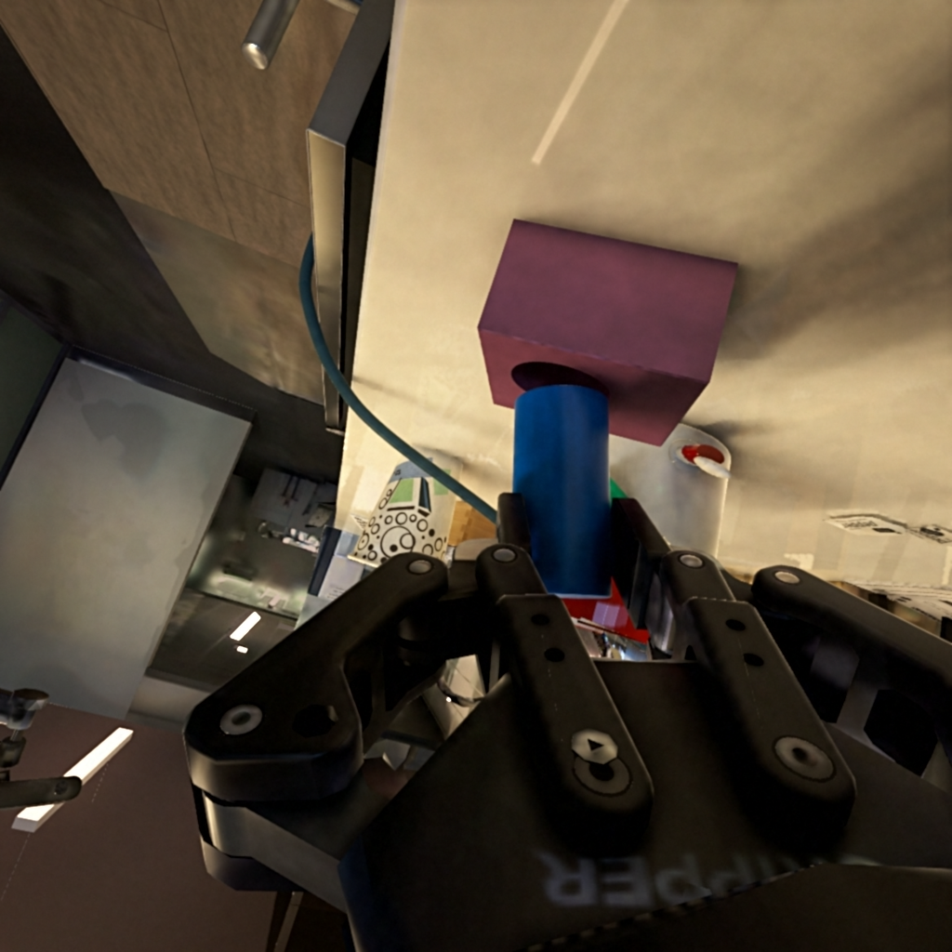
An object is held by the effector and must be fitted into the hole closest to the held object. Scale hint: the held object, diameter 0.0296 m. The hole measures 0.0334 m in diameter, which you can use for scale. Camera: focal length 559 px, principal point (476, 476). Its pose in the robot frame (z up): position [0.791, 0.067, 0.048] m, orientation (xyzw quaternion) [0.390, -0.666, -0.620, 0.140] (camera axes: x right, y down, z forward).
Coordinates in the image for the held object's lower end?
(561, 402)
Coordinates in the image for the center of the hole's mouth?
(559, 386)
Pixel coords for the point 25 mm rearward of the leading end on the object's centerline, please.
(560, 478)
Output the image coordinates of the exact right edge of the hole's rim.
(609, 400)
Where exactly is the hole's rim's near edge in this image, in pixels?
(565, 365)
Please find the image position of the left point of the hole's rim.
(510, 373)
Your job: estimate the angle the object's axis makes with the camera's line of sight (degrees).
68
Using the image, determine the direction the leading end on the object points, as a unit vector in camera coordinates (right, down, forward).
[0.04, -0.97, 0.24]
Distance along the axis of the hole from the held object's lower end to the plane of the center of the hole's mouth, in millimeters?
6.2 mm
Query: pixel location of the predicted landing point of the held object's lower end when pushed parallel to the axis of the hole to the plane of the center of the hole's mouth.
(566, 385)
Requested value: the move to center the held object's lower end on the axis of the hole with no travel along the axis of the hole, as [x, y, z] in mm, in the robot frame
[-0.6, 3.0, 0.0]
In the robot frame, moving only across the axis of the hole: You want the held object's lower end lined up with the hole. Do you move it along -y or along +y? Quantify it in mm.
3.0 mm +y
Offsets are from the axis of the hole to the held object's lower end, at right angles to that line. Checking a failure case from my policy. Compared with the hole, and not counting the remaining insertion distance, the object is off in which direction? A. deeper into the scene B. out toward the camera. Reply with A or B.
B
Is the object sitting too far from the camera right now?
No
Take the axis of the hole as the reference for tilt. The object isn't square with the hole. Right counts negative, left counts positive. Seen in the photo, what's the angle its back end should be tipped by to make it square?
15°
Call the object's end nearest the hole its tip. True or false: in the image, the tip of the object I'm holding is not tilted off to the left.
False
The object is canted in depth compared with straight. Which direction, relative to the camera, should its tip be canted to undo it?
Toward the camera
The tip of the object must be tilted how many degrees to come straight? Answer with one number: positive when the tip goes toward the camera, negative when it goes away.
+2°
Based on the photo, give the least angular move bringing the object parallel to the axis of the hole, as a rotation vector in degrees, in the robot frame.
[-13, 8, 0]
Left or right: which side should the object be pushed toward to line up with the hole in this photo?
left
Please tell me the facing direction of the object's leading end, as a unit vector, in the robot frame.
[0.14, 0.22, -0.97]
